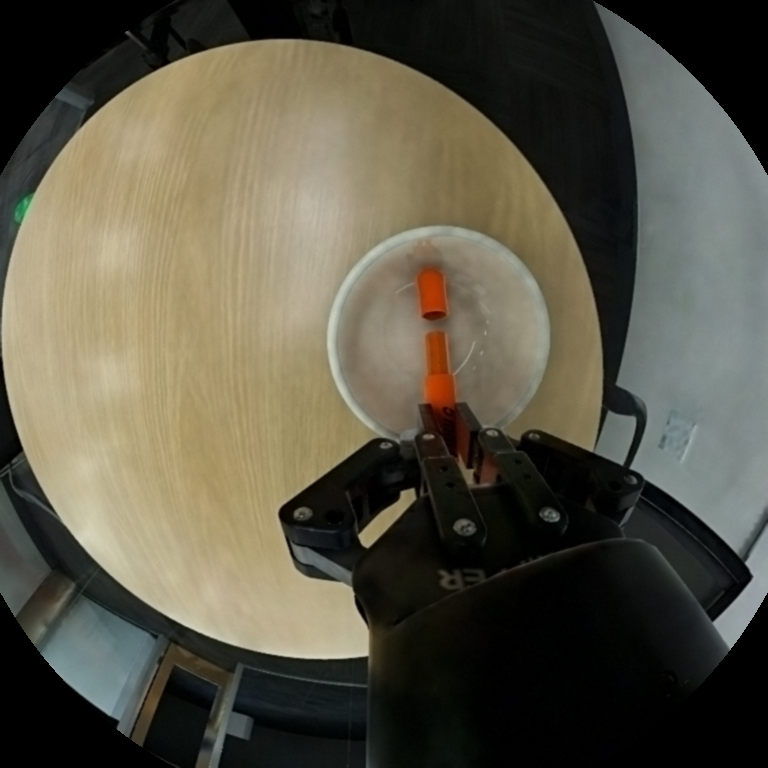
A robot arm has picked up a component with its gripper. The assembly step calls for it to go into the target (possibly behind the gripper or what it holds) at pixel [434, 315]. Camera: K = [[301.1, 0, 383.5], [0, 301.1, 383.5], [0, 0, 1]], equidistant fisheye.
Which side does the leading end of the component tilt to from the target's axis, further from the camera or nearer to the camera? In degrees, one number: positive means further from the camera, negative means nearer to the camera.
4.6
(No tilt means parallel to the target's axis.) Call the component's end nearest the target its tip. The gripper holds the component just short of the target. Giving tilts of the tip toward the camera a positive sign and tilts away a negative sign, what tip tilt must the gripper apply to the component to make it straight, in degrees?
+4.6°
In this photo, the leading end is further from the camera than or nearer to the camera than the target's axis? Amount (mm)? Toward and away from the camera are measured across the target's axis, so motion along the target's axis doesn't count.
Further, 1 mm
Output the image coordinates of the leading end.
[436, 335]
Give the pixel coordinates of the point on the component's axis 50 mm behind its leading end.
[441, 416]
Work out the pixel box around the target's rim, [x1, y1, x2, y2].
[422, 310, 446, 319]
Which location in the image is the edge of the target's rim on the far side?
[435, 319]
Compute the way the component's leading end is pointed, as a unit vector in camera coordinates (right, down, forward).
[-0.02, -0.97, 0.24]
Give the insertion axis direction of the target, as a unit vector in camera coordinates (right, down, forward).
[-0.05, -0.99, 0.16]
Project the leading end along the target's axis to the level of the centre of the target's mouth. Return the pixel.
[434, 315]
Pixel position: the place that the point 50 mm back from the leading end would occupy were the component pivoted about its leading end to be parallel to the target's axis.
[442, 417]
